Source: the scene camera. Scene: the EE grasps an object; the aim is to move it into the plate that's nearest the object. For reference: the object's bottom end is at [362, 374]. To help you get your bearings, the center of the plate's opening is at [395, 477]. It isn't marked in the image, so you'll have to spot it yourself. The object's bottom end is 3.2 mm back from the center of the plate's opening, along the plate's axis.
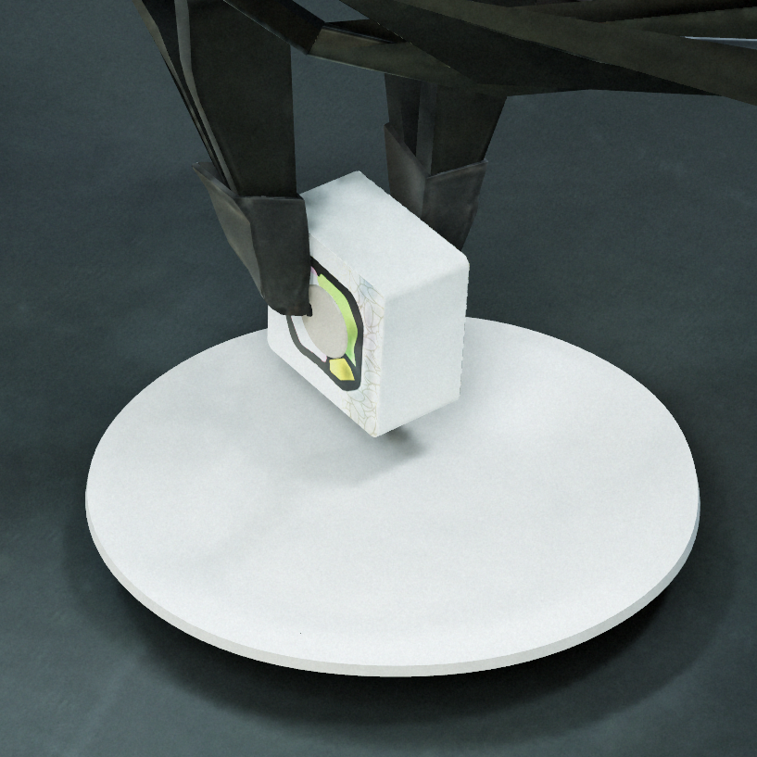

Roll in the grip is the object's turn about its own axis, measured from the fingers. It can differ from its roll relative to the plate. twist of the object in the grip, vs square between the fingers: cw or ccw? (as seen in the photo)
ccw
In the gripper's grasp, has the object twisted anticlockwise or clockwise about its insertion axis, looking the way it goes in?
Anticlockwise
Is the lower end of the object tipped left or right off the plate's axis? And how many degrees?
Left, 3°
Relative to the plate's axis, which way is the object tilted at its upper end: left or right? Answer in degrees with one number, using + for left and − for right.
-3
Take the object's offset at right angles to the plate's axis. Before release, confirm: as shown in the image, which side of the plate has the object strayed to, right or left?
Left
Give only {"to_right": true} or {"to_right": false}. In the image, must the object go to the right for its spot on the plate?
{"to_right": true}
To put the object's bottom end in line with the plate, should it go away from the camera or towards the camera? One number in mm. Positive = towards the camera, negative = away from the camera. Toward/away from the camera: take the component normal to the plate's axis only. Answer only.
32.4
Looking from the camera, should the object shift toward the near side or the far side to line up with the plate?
Near side
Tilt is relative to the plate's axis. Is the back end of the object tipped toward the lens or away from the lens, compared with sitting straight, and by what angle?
Toward the lens, 5°
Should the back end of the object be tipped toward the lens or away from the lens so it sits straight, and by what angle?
Away from the lens, 5°
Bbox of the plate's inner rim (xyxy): [100, 319, 687, 659]
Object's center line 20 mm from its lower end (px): [366, 297]
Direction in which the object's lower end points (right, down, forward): [-0.04, 0.78, 0.62]
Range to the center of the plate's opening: 68.5 cm
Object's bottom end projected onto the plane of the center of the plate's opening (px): [362, 387]
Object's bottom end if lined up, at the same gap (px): [395, 464]
